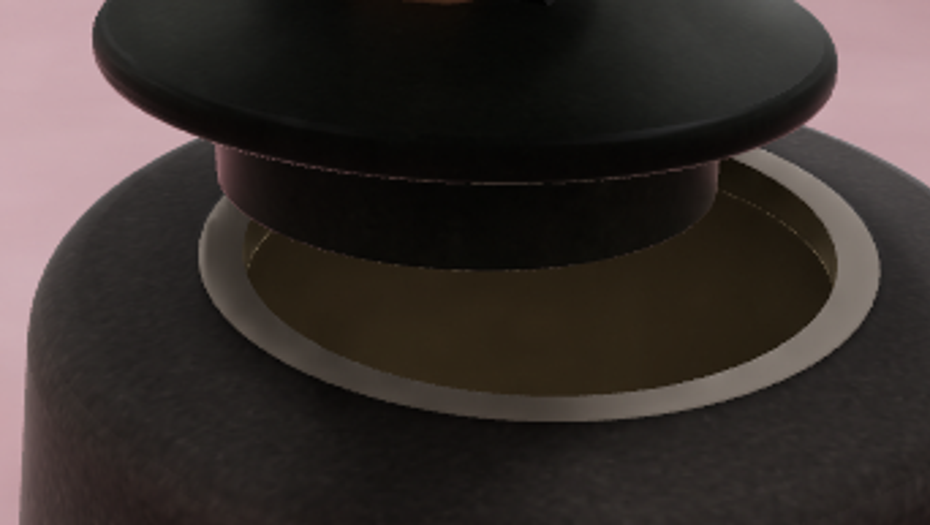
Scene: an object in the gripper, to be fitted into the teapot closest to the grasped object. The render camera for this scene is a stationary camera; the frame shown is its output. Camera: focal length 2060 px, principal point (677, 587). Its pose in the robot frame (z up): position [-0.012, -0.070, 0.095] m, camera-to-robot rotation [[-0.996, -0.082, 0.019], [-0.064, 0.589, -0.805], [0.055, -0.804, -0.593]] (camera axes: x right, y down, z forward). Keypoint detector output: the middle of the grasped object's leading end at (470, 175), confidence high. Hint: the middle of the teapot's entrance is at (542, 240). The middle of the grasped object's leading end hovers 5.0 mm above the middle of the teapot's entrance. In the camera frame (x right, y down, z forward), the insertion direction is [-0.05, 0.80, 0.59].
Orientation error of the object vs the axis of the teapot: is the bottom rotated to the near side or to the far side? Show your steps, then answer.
Bottom at (470, 175)
10 mm back along its center line: (471, 59)
If it were straight, that would be at (469, 62)
The difference has a component of 4.0 px to the far side
At about 4.75 px/mm, that's 4.0 / 4.75 = 0.8 mm
Its tail end leans asin(0.8 / 10) = 5° that way, so its bottom points to the near side
=> near side
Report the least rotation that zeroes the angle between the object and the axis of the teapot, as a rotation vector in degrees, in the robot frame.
[-5, 0, 0]
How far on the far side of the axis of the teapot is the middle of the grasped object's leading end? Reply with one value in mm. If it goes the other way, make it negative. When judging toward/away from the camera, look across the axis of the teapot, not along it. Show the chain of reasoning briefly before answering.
Bottom at (470, 175), teapot at (542, 240)
Gap along the axis ≈ 5.0 mm
Pushed straight in, it lands at (470, 228)
Its miss has a component of 11.0 px to the far side
Scale that way ≈ 5.32 px/mm
Offset = 11.0 / 5.32 = 2.1 mm
=> +2.1
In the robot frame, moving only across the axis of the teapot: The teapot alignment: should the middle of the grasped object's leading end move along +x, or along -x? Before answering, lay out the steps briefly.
Move right ≈ 6.2 mm, along [-0.99, -0.13, 0.00]
Move to the far side ≈ -2.1 mm, along [0.13, -0.99, 0.00]
x: 6.2 × -0.99 + -2.1 × 0.13 = -6.4 mm
=> -x
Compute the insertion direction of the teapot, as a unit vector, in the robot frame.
[0.00, 0.00, -1.00]
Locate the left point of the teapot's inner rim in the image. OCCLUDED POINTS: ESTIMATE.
(242, 234)
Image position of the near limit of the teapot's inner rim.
(546, 395)
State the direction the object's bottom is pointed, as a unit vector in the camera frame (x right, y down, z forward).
[-0.06, 0.85, 0.52]
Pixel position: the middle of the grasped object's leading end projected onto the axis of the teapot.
(543, 187)
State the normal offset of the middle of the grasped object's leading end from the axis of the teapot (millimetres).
6.6 mm
